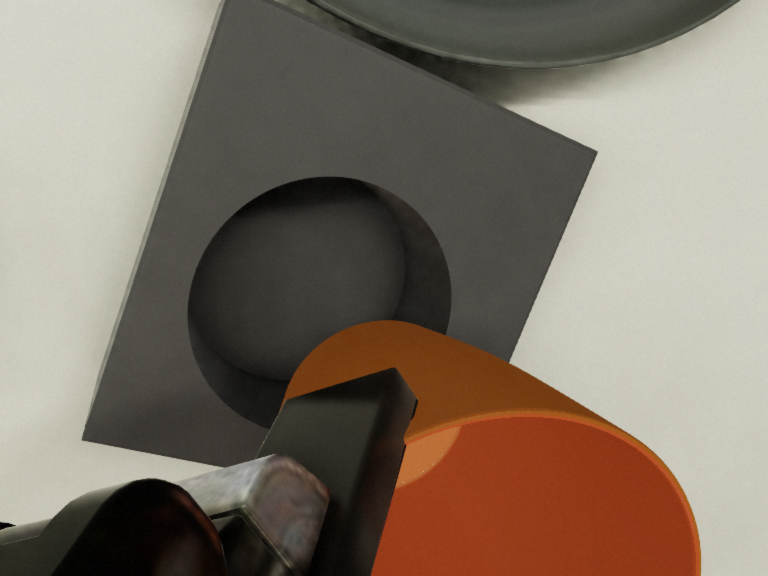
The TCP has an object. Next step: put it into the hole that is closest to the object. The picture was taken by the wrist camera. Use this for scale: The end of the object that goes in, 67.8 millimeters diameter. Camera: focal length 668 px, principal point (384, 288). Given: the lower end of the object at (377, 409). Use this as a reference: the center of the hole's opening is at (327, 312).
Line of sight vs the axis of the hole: 21°
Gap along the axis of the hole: 4 mm
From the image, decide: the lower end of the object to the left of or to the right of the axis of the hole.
Right
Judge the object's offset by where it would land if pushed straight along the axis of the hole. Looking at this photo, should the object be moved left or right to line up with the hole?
It should be moved left.
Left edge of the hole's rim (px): (186, 325)
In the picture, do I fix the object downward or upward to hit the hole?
Fix it upward in the picture.
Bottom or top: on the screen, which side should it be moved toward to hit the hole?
top
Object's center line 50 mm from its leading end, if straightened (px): (449, 516)
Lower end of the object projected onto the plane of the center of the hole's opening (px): (373, 404)
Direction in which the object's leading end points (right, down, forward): [-0.22, -0.28, 0.93]
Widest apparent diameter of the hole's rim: 271 px
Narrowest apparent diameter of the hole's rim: 250 px
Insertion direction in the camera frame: [-0.30, -0.26, 0.92]
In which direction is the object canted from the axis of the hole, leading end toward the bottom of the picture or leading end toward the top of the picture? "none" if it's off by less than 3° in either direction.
none
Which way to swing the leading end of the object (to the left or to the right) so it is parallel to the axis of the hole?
Left
